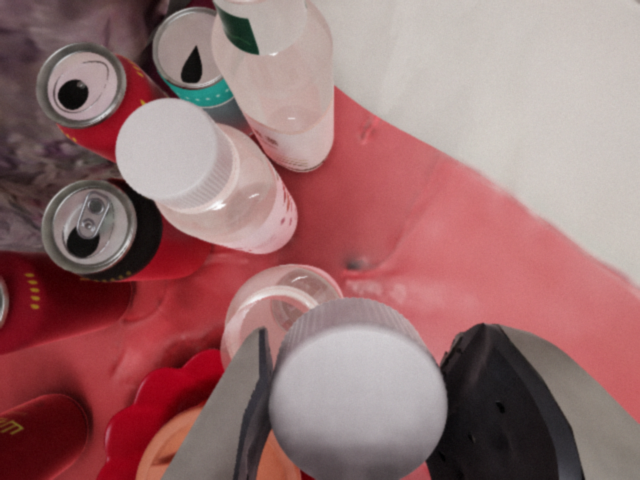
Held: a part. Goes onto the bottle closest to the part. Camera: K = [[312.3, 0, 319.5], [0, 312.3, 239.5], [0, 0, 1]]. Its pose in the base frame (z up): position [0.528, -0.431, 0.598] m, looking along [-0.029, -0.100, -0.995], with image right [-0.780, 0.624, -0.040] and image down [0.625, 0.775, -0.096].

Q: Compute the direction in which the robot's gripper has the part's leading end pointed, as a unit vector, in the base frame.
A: [-0.12, -0.19, -0.97]

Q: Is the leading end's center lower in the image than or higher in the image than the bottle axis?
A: Higher

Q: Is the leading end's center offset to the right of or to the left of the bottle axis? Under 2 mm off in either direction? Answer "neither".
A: Right

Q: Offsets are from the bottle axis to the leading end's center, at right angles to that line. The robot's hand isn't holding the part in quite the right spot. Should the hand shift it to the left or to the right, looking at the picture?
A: It should shift it to the left.

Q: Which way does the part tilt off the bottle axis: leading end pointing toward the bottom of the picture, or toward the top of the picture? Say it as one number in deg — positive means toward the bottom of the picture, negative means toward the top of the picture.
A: -13

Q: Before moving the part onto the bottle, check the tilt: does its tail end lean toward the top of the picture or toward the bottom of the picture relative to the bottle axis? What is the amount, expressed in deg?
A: 13 degrees down

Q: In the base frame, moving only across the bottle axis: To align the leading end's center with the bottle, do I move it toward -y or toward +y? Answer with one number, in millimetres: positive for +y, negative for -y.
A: -17

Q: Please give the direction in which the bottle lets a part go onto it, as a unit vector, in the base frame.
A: [0.00, 0.00, -1.00]

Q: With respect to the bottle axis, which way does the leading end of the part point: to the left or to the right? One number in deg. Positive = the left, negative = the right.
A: 1
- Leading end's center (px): [351, 369]
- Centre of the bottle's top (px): [277, 339]
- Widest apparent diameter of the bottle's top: 103 px
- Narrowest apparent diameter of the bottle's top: 99 px
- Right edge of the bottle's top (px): [327, 339]
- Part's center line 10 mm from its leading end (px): [354, 391]
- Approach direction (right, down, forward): [0.04, 0.10, 0.99]
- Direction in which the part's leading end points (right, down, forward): [0.01, -0.13, 0.99]
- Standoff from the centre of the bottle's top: 42 mm
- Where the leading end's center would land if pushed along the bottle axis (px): [345, 337]
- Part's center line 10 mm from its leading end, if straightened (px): [353, 382]
